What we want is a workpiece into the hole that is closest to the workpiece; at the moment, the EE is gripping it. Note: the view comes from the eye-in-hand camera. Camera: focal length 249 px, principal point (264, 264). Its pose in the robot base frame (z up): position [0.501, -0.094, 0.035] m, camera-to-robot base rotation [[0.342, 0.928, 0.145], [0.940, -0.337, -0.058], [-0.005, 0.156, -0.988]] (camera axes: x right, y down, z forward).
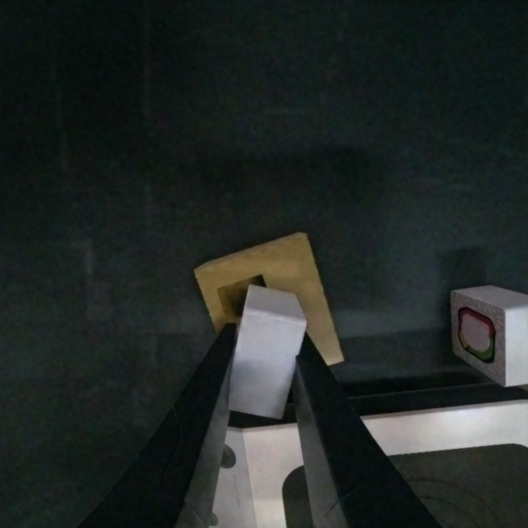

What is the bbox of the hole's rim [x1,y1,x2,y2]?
[215, 273, 288, 363]

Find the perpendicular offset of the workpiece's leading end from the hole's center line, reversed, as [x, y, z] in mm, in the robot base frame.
[-4.1, -3.6, 0.0]

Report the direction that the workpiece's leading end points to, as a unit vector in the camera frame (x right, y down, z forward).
[-0.01, -0.17, 0.99]

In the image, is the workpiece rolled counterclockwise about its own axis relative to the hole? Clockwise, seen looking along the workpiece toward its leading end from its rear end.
No

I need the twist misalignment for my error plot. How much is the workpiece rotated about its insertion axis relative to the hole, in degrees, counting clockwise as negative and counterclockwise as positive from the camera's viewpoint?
-30.3°

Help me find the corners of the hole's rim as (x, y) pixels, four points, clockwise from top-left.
(215, 288), (262, 273), (288, 350), (242, 363)

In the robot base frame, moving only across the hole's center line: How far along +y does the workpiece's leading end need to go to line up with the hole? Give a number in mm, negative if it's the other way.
-3.6

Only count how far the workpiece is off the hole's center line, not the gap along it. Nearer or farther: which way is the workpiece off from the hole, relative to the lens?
Farther

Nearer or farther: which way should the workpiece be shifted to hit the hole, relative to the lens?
Nearer

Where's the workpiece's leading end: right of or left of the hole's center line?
Right

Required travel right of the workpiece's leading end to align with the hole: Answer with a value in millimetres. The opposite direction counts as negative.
-5.0

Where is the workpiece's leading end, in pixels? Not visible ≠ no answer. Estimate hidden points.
(263, 326)

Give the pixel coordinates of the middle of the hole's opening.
(252, 320)

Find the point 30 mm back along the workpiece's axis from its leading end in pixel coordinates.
(263, 366)

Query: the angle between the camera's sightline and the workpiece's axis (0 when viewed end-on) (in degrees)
24.0 degrees

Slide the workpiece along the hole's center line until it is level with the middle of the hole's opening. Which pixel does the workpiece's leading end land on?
(263, 325)

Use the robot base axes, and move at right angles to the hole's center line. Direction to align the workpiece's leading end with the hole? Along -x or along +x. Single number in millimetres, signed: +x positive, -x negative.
-4.1

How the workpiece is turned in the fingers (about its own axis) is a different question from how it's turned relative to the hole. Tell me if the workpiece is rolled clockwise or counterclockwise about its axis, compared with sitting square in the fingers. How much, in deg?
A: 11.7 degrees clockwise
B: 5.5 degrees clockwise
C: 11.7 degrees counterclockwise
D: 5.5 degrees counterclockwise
A

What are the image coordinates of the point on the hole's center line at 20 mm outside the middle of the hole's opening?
(249, 340)
